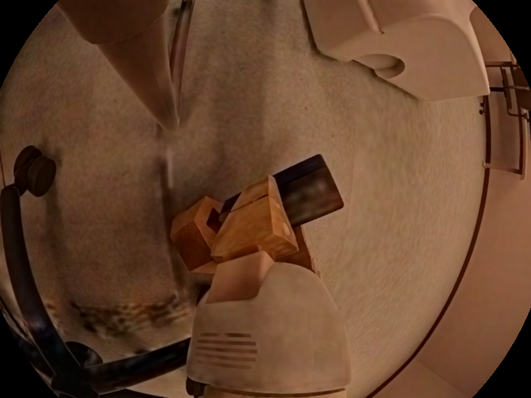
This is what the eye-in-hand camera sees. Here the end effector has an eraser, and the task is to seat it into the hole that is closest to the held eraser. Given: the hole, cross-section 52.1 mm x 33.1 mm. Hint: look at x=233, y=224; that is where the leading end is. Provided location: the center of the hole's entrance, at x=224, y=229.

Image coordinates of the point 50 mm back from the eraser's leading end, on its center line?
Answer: x=270, y=208
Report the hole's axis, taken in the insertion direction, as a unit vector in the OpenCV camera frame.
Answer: [-0.80, 0.49, 0.34]
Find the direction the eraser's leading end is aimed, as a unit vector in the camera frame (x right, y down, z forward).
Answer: [-0.85, 0.40, 0.34]
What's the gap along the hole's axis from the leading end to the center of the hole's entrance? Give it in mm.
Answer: 17 mm
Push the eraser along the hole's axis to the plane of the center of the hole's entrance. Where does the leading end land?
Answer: x=223, y=230
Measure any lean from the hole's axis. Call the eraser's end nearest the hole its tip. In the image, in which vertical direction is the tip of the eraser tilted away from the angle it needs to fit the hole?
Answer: Up
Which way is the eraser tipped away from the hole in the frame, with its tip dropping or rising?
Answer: rising
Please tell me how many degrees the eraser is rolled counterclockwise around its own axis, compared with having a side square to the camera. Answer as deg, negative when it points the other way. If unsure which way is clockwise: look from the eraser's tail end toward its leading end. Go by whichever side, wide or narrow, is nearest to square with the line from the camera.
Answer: 32.5
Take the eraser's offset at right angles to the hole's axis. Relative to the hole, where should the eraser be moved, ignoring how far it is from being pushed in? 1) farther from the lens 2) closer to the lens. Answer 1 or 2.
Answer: 1
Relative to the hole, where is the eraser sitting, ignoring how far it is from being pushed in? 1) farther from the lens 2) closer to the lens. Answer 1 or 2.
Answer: 2
